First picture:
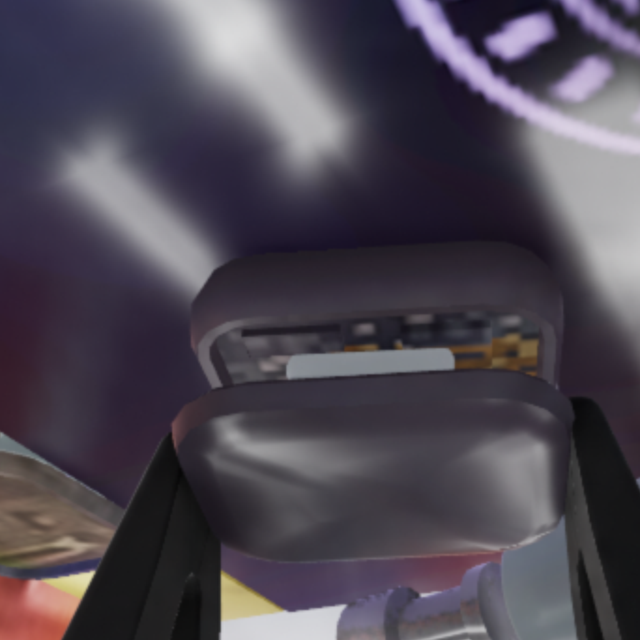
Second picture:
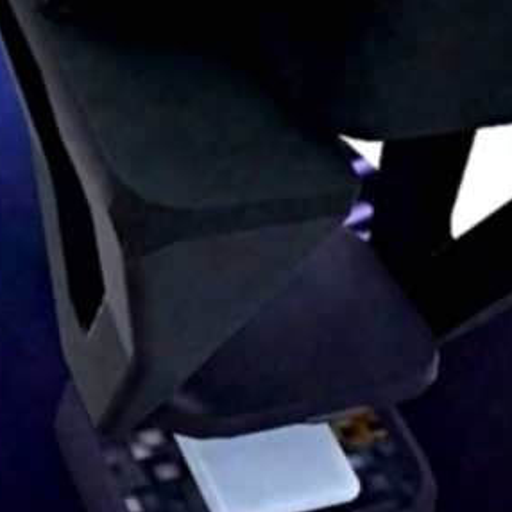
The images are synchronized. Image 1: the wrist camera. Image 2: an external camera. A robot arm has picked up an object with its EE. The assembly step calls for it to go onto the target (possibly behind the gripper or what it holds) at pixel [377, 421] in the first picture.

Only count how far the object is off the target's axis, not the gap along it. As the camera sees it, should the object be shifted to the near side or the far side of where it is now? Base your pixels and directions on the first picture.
the far side
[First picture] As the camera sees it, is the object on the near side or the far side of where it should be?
the near side
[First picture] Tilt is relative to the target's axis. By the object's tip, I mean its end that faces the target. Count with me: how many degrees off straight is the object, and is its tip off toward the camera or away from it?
5 degrees, away from the camera.
